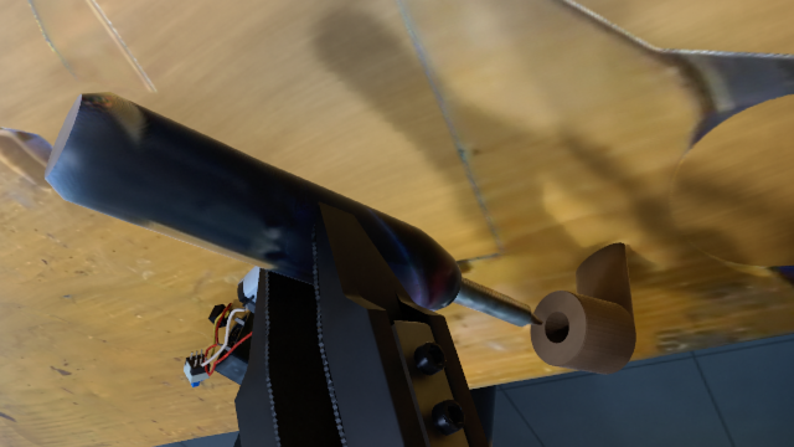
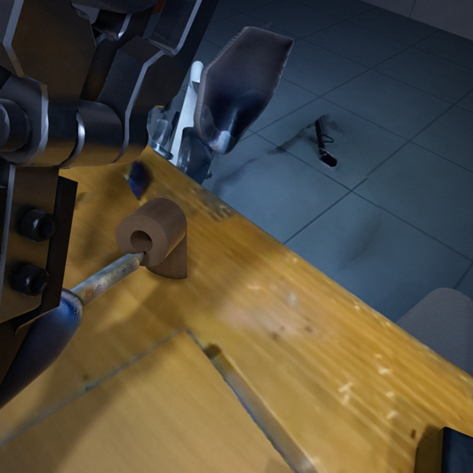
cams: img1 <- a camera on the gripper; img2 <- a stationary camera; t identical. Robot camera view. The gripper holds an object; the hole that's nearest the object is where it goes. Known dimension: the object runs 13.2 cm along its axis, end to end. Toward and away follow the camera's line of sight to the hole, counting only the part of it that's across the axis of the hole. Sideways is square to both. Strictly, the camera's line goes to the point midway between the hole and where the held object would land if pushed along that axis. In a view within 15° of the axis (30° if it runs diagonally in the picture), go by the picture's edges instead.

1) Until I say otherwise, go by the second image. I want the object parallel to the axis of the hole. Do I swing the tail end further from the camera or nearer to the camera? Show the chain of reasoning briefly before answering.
If it were straight, the object would be seen about 36° from end-on
It's seen about 43° from end-on
Its tail end leans 43 - 36 = 7° further from the camera, so its leading end points nearer to the camera
Final answer: Nearer

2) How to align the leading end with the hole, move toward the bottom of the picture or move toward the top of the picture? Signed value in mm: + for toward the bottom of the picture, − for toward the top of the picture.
-3.9
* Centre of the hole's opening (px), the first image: (556, 327)
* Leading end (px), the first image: (541, 323)
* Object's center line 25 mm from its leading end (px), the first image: (482, 299)
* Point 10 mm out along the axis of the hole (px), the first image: (531, 322)
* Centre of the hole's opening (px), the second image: (141, 241)
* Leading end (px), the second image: (145, 252)
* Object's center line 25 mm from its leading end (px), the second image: (103, 284)
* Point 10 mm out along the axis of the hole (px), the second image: (129, 252)
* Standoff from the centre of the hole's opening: 2.2 mm
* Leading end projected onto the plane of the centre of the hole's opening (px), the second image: (147, 249)
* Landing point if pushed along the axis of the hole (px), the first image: (547, 324)

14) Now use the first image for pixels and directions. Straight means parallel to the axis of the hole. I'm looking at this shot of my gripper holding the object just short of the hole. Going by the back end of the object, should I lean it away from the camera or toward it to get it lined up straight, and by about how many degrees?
Away from the camera, 5°

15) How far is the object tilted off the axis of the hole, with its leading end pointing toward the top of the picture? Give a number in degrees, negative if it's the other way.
-6

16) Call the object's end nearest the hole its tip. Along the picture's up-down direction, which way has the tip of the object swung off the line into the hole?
Downward
